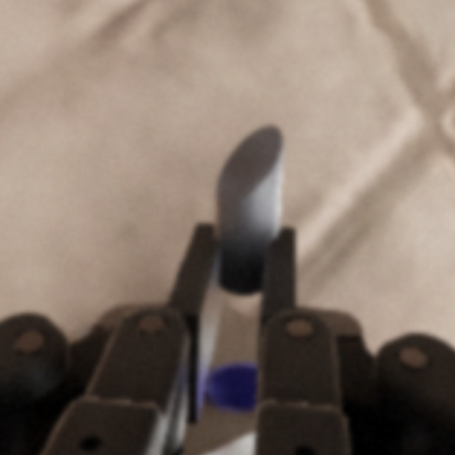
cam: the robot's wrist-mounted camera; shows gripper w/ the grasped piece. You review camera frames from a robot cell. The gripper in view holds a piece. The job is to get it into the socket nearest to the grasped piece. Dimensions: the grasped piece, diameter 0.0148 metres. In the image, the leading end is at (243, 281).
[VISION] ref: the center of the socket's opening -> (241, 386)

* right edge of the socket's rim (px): (274, 386)
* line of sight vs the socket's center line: 59°
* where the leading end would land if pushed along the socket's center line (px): (239, 381)
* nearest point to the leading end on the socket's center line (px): (245, 284)
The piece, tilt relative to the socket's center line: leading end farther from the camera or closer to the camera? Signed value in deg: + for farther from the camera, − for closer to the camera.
+10
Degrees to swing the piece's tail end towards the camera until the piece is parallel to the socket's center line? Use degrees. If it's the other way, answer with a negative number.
-10
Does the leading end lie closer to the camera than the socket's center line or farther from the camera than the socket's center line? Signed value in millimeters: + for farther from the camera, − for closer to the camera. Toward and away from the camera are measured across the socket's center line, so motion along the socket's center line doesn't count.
+1.6
